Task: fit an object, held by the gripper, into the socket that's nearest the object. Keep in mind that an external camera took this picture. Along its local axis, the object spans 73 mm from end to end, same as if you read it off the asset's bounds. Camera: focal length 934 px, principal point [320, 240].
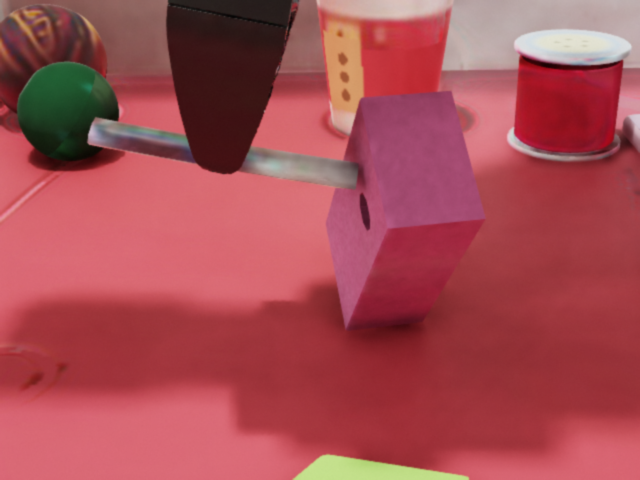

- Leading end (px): [357, 176]
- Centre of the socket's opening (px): [364, 211]
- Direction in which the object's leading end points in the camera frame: [0.99, 0.17, 0.02]
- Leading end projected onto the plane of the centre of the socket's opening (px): [362, 176]
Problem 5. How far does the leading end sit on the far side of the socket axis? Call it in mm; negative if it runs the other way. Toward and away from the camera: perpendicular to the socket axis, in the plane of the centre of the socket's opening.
-1
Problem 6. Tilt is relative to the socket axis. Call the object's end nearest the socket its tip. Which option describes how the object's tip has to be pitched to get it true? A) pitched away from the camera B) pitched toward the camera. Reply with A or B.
A
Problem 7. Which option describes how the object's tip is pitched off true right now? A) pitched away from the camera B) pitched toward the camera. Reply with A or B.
B
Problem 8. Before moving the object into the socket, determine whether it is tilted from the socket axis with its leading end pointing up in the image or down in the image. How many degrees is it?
Down, 15 deg
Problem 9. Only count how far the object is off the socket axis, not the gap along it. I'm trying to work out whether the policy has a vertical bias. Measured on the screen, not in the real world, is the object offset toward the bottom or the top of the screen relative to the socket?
Top
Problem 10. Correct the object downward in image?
Yes
